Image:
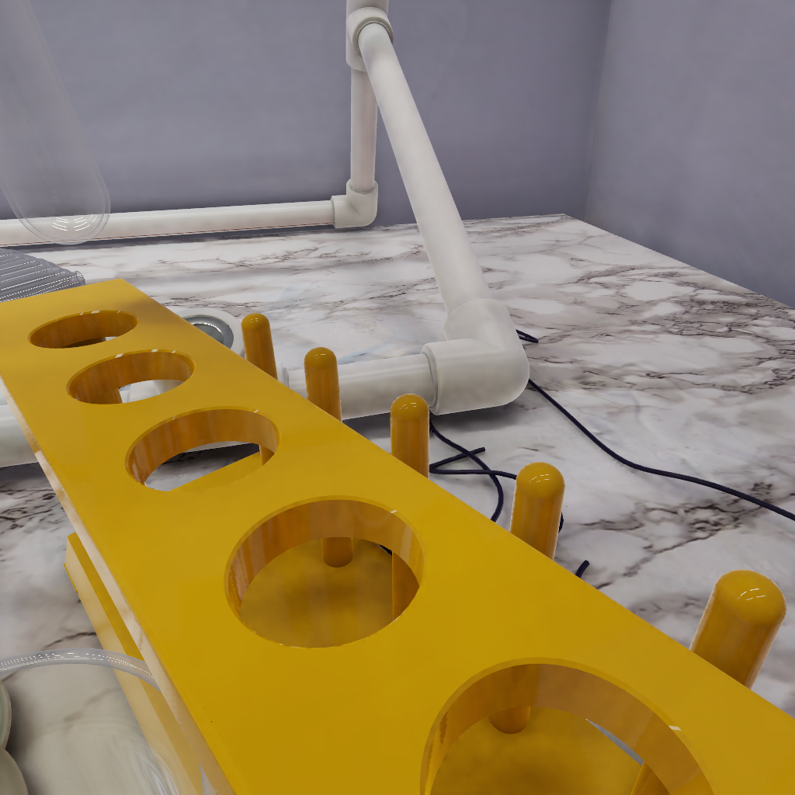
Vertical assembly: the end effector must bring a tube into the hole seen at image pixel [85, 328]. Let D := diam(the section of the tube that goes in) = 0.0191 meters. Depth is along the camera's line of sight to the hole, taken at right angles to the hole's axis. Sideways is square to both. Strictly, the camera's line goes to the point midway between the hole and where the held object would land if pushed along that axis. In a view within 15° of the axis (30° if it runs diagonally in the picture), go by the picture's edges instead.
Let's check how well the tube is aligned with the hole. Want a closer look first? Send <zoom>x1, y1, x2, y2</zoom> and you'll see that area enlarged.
<zoom>0, 70, 410, 480</zoom>
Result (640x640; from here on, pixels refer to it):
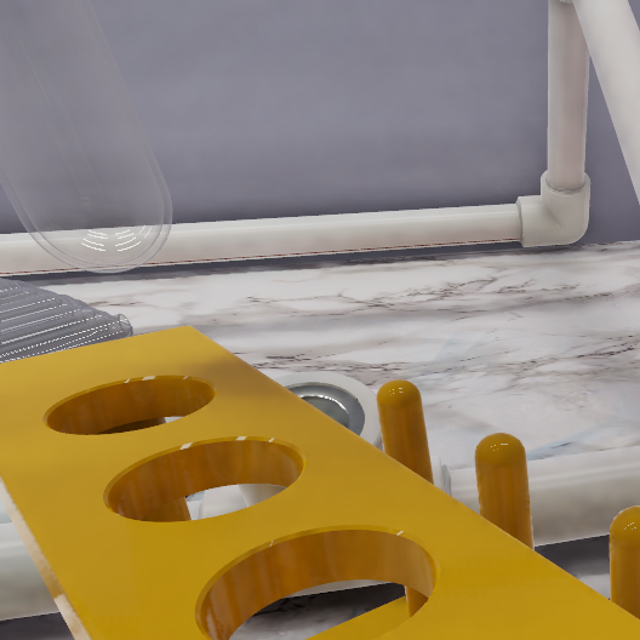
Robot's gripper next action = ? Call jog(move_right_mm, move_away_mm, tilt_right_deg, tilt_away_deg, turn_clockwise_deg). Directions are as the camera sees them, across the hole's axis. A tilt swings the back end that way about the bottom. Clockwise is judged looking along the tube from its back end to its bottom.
jog(-4.4, -11.7, 9, 3, 0)
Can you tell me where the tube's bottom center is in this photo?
[126, 268]
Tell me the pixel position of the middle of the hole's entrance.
[132, 403]
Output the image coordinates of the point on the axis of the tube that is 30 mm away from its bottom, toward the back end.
[21, 43]
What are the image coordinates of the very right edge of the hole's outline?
[213, 388]
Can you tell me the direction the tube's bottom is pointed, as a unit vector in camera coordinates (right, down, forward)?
[0.11, 0.80, 0.59]
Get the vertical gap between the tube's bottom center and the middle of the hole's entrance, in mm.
17 mm
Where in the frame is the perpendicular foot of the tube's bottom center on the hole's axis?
[97, 290]
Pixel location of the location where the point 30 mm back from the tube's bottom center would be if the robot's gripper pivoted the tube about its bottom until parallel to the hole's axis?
[59, 39]
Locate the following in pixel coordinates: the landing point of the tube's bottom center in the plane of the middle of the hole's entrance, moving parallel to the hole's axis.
[157, 373]
